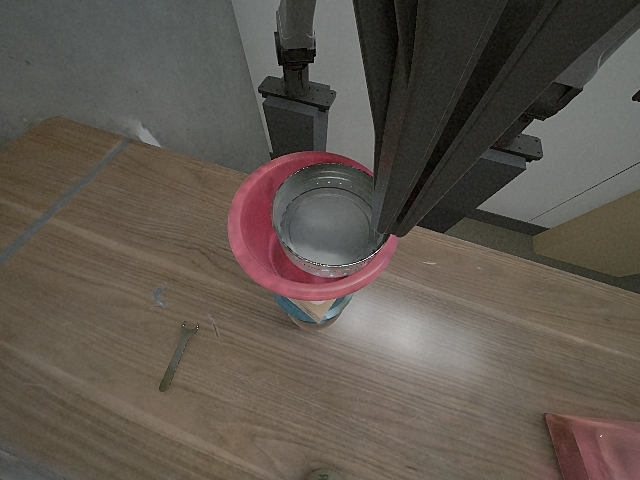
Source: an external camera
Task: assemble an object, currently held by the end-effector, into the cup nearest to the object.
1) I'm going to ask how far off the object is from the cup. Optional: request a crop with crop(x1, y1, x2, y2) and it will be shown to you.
crop(150, 40, 510, 400)
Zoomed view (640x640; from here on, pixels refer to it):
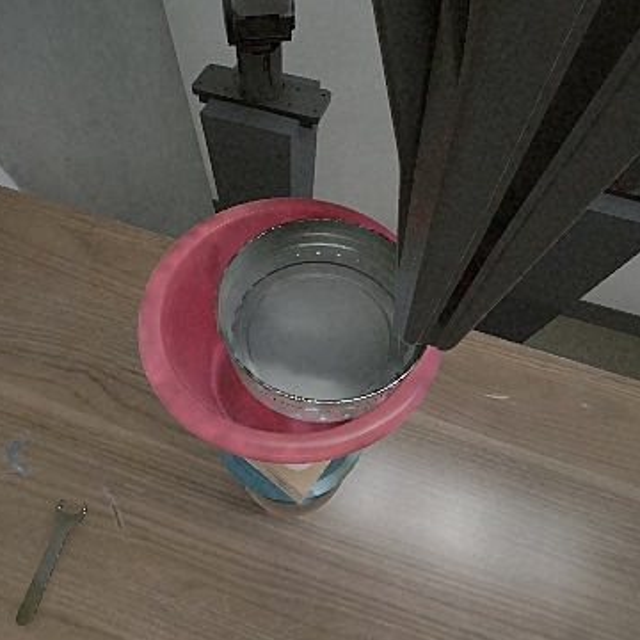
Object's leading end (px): (319, 337)
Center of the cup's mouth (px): (292, 303)
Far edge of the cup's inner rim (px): (301, 208)
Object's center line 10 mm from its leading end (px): (322, 311)
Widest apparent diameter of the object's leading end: 177 px
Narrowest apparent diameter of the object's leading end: 156 px
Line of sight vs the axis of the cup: 33°
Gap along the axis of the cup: 0.40 cm
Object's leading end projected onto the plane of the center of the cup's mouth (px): (317, 345)

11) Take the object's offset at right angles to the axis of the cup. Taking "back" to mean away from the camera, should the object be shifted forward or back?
back
